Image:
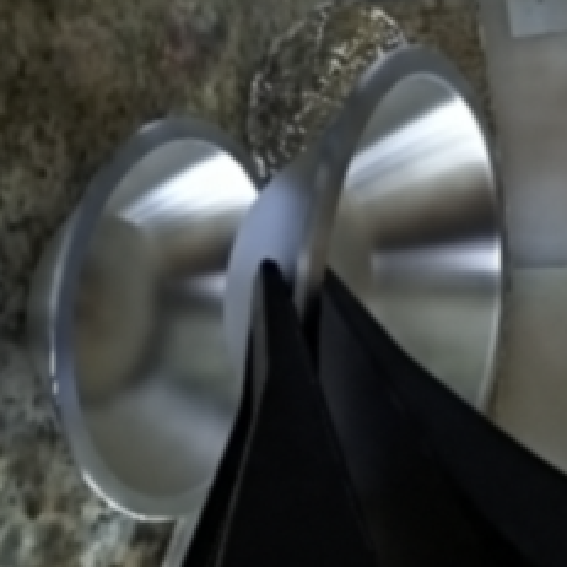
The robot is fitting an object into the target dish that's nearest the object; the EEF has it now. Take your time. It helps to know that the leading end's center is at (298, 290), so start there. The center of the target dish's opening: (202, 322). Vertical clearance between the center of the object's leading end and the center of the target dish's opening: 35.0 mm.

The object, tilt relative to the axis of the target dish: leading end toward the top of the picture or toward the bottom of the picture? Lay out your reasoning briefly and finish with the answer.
Leading end at (298, 290)
30 mm back along its center line: (383, 298)
If it were straight, that would be at (390, 292)
The difference has a component of 6.3 px toward the bottom of the picture
At about 3.37 px/mm, that's 6.3 / 3.37 = 1.9 mm
Its rear end leans asin(1.9 / 30) = 4° that way, so its leading end points toward the top of the picture
Answer: up

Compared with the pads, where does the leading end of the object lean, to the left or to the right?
left

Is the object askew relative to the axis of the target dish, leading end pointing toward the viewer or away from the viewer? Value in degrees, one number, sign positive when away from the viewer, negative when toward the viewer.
11

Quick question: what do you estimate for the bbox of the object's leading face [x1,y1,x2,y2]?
[220, 174, 355, 405]

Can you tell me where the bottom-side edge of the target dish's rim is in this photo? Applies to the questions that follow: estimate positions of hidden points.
(190, 497)

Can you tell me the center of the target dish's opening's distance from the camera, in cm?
21.3 cm

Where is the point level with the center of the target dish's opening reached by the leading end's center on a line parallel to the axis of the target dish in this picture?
(204, 286)
